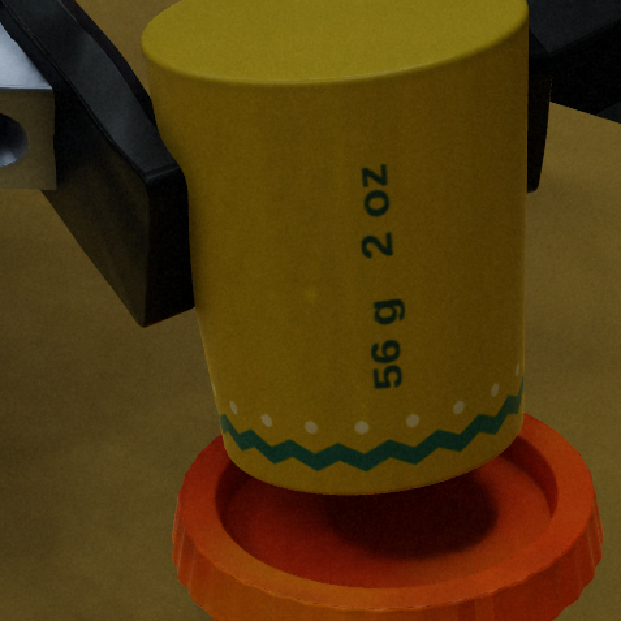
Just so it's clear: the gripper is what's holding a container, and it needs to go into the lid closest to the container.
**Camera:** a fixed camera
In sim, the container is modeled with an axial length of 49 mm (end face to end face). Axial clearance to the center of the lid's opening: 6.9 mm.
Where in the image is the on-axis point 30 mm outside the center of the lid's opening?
[381, 259]

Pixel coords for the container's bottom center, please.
[374, 429]

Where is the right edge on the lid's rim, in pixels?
[557, 486]

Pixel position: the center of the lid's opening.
[386, 490]

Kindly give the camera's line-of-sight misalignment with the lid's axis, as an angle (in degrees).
58

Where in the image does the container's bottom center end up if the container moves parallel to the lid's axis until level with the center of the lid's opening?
[375, 480]

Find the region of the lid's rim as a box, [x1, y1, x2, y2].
[217, 404, 554, 585]

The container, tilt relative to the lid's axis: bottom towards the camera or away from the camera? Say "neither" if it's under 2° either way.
towards

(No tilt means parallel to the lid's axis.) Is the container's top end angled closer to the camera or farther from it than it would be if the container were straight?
It's angled farther from the camera.

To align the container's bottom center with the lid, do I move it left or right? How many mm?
1.3 mm right

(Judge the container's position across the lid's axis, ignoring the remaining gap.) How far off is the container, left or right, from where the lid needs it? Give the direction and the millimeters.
1.3 mm left

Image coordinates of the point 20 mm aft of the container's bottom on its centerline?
[358, 267]

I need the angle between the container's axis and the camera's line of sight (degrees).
65

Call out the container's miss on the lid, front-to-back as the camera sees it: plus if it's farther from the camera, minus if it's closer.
+2.2 mm

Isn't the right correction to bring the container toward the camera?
Yes

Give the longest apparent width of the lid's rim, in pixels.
338

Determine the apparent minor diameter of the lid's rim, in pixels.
181

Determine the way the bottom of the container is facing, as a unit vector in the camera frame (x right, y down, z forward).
[0.08, 0.90, 0.42]
